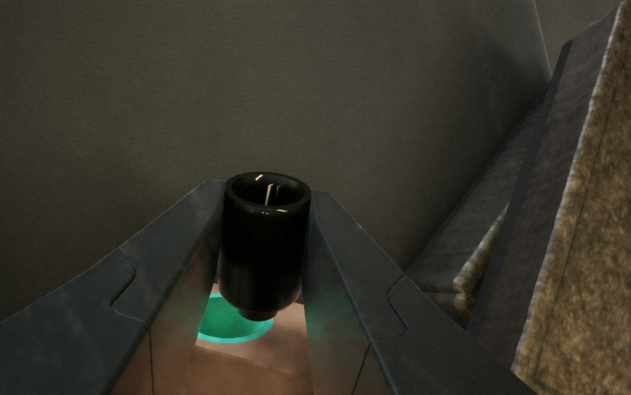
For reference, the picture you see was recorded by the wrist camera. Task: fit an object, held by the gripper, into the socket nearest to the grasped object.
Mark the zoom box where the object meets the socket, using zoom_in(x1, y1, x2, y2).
zoom_in(80, 25, 450, 395)
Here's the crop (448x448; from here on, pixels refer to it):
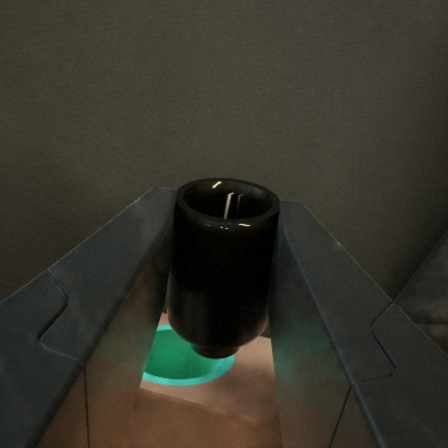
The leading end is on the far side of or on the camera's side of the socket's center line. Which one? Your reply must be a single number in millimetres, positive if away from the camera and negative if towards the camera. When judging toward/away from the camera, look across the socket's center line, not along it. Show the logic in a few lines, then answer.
Leading end at (214, 344), socket at (176, 352)
Gap along the axis ≈ 6.7 mm
Pushed straight in, it lands at (211, 376)
Its miss has a component of 21.0 px towards the camera
Scale that way ≈ 2.83 px/mm
Offset = 21.0 / 2.83 = 7.4 mm
=> -7.4
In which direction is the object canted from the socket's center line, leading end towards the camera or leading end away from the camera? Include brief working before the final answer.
Leading end at (214, 344)
20 mm back along its center line: (223, 248)
If it were straight, that would be at (225, 243)
The difference has a component of 4.8 px towards the camera
At about 2.21 px/mm, that's 4.8 / 2.21 = 2.2 mm
Its tail end leans asin(2.2 / 20) = 6° that way, so its leading end points away from the camera
=> away
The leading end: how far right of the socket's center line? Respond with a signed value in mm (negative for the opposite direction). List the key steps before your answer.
Leading end at (214, 344), socket at (176, 352)
Gap along the axis ≈ 6.7 mm
Pushed straight in, it lands at (211, 376)
Its miss has a component of 36.8 px right
Scale that way ≈ 5.29 px/mm
Offset = 36.8 / 5.29 = 7.0 mm
=> 7.0
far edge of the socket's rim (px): (180, 329)
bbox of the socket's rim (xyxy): [128, 329, 223, 379]
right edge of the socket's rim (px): (224, 356)
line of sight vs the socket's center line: 59 deg
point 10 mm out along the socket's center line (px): (180, 306)
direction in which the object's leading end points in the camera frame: [-0.12, 0.90, 0.42]
